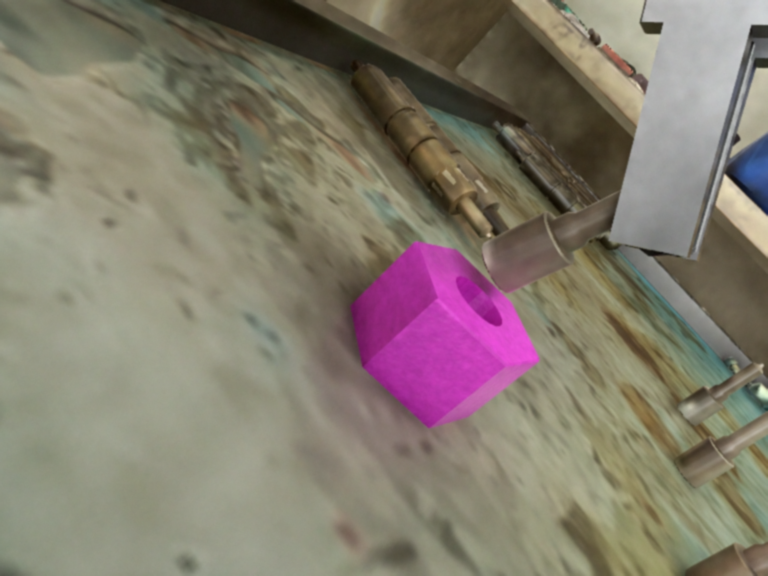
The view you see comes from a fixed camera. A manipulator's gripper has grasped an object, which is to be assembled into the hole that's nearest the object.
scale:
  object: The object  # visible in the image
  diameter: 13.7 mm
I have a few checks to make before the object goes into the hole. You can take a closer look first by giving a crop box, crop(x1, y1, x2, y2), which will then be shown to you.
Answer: crop(390, 90, 650, 350)
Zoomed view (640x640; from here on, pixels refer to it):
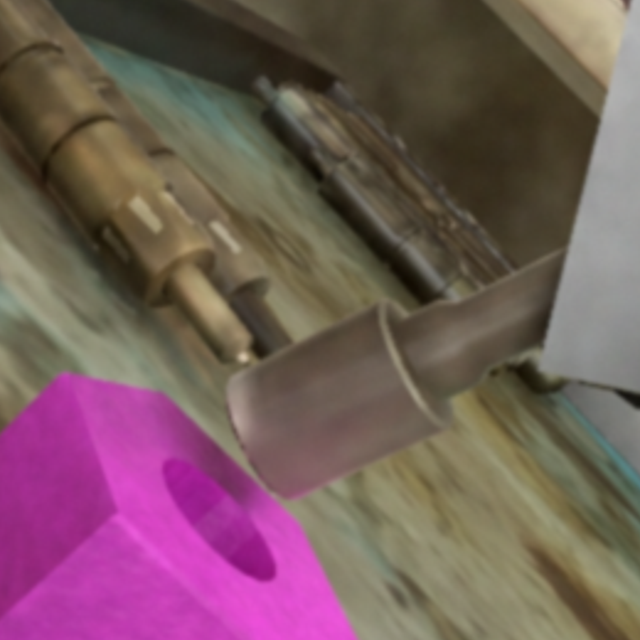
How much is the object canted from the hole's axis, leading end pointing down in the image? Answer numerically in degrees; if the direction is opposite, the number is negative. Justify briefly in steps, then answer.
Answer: Leading end at [261, 438]
30 mm back along its center line: [549, 298]
If it were straight, that would be at [499, 224]
The difference has a component of 88.3 px down in the image
At about 11.09 px/mm, that's 88.3 / 11.09 = 8.0 mm
Its rear end leans asin(8.0 / 30) = 15° that way, so its leading end points up in the image
=> -15
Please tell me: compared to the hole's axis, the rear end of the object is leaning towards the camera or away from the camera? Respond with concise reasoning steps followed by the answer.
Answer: If it were straight, the object would be seen about 75° from end-on
It's seen about 71° from end-on
Its rear end leans 75 - 71 = 4° towards the camera, so its leading end points away from the camera
=> Towards
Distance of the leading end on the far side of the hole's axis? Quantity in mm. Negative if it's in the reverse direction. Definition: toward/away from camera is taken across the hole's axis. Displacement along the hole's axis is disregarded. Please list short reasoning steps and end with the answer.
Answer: Leading end at [261, 438], hole at [219, 519]
Gap along the axis ≈ 5.7 mm
Pushed straight in, it lands at [220, 475]
Its miss has a component of 29.9 px away from the camera
Scale that way ≈ 3.06 px/mm
Offset = 29.9 / 3.06 = 9.8 mm
=> +9.8
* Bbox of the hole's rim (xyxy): [162, 458, 275, 581]
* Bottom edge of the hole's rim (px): [274, 579]
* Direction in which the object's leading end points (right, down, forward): [-0.77, 0.40, 0.49]
